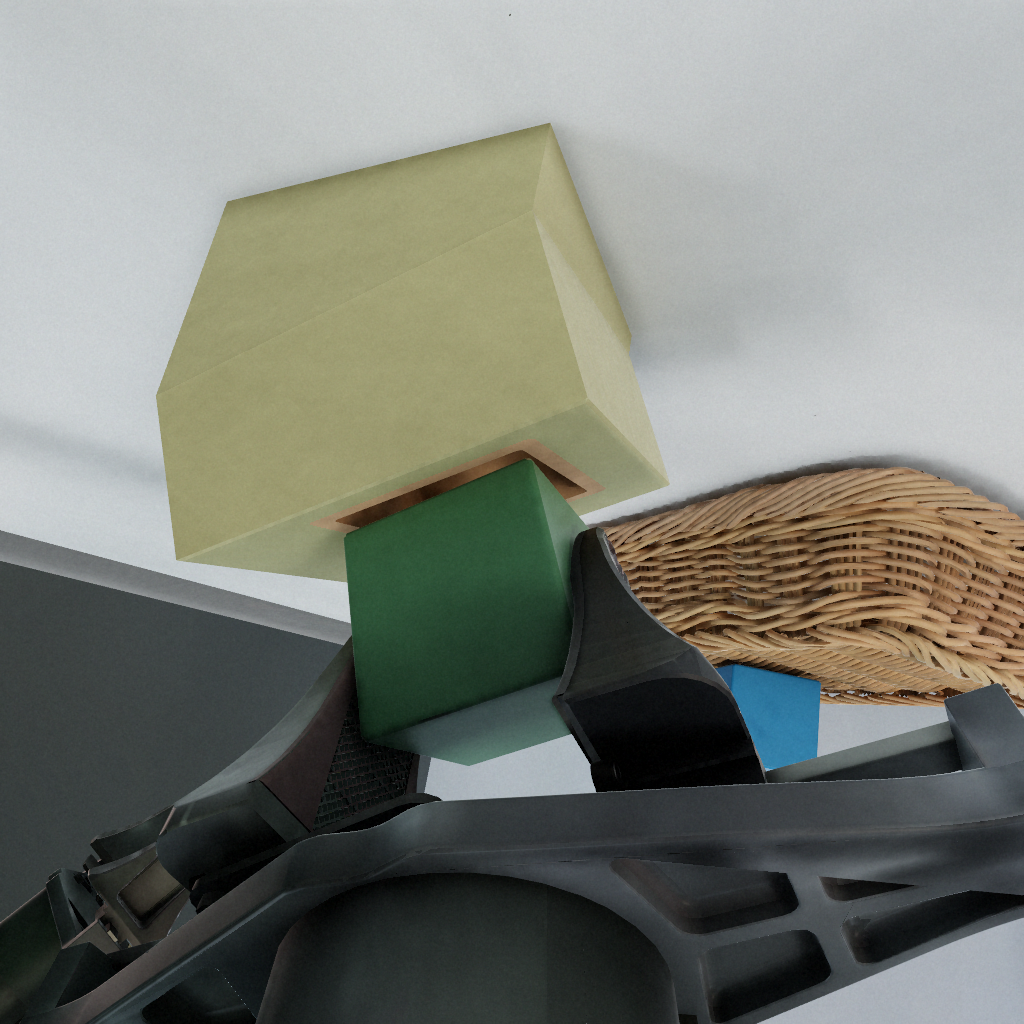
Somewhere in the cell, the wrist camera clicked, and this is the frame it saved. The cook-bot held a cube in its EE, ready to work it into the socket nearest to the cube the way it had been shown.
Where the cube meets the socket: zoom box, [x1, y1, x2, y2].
[190, 370, 720, 900]
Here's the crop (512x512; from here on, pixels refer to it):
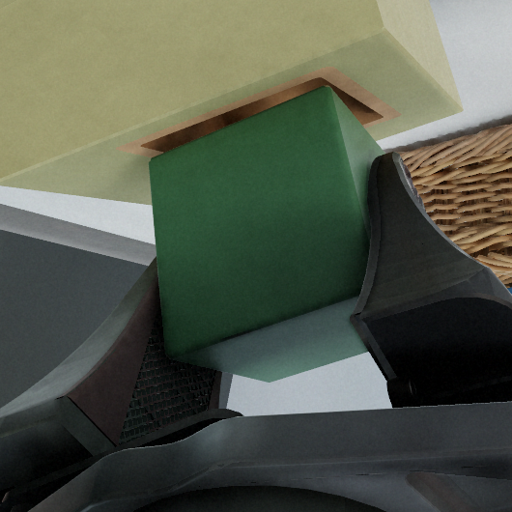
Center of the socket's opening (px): (270, 130)
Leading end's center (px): (278, 158)
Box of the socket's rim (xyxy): [138, 75, 384, 170]
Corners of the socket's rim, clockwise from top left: (138, 145), (320, 75), (384, 117), (234, 170)
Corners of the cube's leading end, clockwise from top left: (145, 157), (328, 80), (392, 159), (240, 218)
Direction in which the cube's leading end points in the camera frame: [-0.20, -0.84, 0.49]
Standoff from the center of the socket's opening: 8.8 mm
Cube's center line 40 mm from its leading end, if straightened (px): (314, 308)

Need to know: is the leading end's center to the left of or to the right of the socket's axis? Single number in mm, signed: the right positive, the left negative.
0.2

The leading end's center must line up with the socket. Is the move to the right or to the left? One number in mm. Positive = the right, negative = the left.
-0.2

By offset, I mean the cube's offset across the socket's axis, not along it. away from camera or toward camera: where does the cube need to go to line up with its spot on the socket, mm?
away from camera, 2.3 mm

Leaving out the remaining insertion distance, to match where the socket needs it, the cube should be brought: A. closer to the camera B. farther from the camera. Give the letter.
B

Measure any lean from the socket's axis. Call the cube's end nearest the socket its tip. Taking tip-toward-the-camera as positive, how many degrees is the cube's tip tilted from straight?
-14 degrees

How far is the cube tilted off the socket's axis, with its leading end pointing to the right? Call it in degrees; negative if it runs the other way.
1

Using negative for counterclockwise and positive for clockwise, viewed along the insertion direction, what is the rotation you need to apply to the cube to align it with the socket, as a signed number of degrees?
-3°

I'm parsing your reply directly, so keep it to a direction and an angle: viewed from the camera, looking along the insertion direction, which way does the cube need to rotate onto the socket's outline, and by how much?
counterclockwise 3°
